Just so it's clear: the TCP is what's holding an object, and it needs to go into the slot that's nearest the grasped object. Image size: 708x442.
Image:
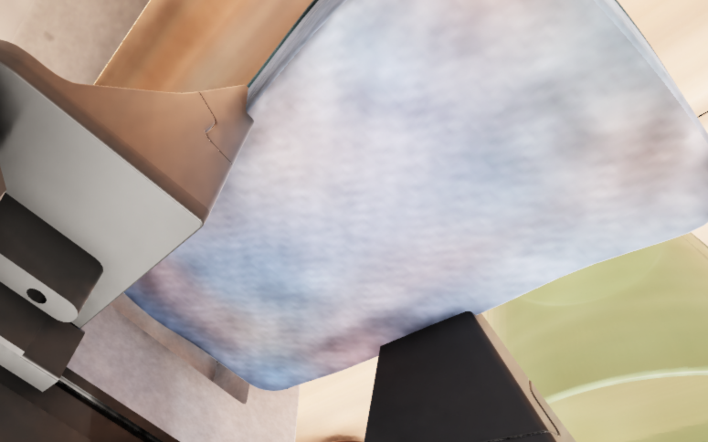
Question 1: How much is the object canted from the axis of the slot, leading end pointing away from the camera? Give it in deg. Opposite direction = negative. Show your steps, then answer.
If it were straight, the object would be seen about 51° from end-on
It's seen about 45° from end-on
Its tail end leans 51 - 45 = 6° nearer to the camera, so its leading end points further from the camera
So: 6
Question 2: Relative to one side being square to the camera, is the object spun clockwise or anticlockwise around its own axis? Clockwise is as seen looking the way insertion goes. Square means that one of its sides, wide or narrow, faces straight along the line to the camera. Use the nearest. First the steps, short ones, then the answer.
Across its leading end, its midline runs from (122, 254) to (257, 354)
Square to the camera, that would run from (142, 234) to (242, 379)
So it's rolled about 26° anticlockwise
So: Anticlockwise
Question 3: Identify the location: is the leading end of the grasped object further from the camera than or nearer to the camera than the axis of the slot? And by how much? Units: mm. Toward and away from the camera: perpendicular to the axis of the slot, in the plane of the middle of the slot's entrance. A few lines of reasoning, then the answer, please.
Leading end at (192, 306), slot at (178, 315)
Gap along the axis ≈ 10.0 mm
Pushed straight in, it lands at (170, 319)
Its miss has a component of 9.1 px nearer to the camera
Scale that way ≈ 2.11 px/mm
Offset = 9.1 / 2.11 = 4.3 mm
So: Nearer, 4.3 mm
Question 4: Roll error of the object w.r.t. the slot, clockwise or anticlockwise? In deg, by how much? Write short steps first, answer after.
Across its leading end, its midline runs from (122, 254) to (257, 354)
Matched to the slot, that would run from (120, 256) to (257, 352)
So it's rolled about 2° clockwise
So: Clockwise, 2°
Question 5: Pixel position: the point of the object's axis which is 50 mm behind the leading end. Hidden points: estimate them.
(319, 219)
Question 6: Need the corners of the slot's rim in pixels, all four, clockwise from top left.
(110, 220), (256, 341), (245, 407), (79, 281)
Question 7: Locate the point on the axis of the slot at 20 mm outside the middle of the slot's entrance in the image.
(223, 288)
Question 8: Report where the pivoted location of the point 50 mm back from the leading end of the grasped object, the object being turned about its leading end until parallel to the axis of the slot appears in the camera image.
(333, 221)
